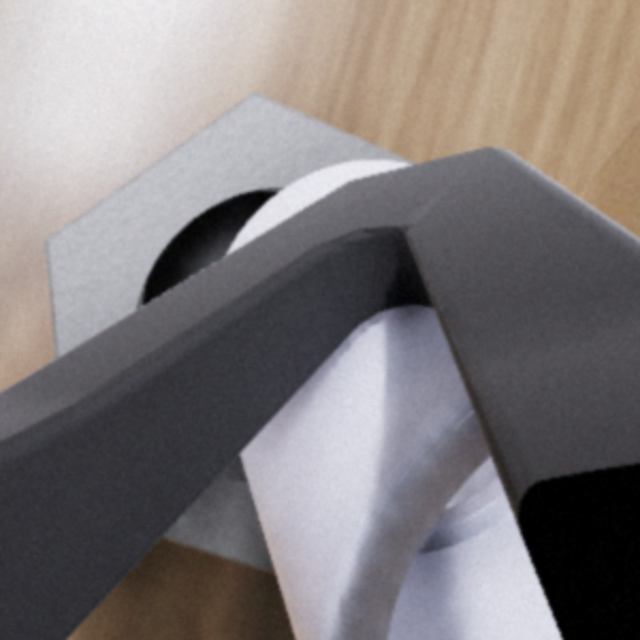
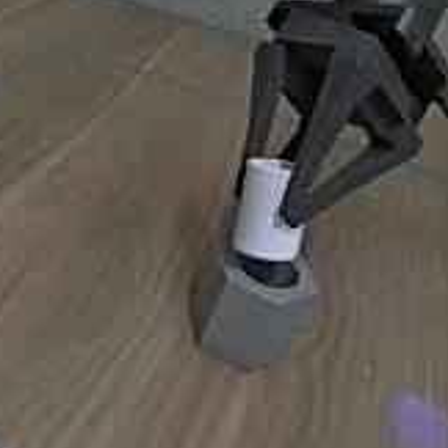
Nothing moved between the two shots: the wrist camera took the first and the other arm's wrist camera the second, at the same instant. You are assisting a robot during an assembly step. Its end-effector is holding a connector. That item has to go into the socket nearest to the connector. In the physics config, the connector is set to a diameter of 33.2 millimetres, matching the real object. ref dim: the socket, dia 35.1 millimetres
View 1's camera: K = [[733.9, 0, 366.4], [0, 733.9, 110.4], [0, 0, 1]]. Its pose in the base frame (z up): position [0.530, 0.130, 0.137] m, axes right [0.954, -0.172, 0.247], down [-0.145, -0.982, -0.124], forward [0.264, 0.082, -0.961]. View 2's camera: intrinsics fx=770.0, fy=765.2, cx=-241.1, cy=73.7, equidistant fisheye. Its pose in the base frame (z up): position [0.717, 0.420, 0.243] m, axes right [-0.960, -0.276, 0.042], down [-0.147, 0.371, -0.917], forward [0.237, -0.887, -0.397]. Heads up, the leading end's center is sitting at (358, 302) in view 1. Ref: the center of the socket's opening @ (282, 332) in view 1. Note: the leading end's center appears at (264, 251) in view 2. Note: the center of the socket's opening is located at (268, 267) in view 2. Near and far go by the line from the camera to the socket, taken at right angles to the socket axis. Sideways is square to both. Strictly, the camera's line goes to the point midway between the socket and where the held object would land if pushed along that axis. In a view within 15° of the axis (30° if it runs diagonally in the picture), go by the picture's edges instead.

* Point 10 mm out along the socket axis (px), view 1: (295, 347)
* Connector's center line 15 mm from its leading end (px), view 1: (411, 369)
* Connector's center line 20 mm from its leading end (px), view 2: (272, 211)
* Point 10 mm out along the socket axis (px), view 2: (275, 250)
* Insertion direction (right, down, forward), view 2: [-0.04, 0.92, 0.40]
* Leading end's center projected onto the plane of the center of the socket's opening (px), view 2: (256, 269)
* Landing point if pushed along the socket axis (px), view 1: (337, 291)
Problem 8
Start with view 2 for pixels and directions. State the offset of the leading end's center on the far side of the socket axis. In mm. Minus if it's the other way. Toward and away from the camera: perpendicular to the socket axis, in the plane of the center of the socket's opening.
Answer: -6.6
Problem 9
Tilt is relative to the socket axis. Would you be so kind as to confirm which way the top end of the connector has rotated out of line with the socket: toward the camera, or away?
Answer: Away
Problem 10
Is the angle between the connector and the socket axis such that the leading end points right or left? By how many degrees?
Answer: 11° right
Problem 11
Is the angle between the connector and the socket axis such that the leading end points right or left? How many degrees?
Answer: 11° right
